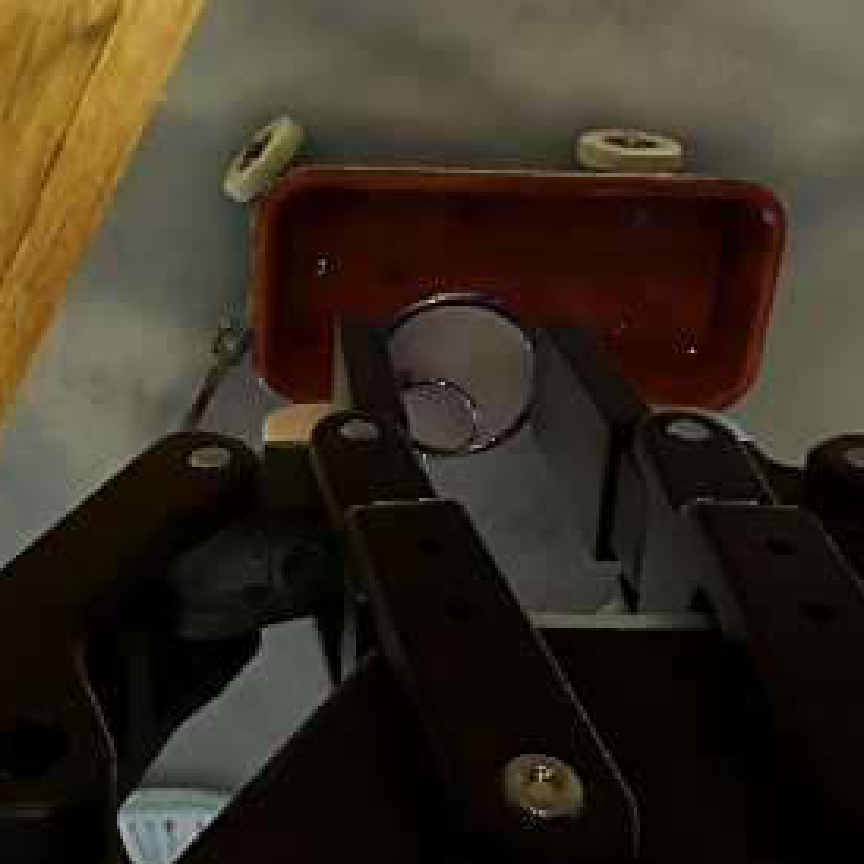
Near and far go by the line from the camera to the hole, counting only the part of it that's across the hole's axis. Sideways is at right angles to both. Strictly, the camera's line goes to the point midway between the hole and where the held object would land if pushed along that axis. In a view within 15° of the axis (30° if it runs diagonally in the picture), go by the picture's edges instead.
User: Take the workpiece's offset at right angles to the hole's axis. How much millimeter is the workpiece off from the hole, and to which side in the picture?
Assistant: 16 mm to the left
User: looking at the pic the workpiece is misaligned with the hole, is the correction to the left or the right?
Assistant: to the right
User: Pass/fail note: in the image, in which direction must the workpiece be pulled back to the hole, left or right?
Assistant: Right
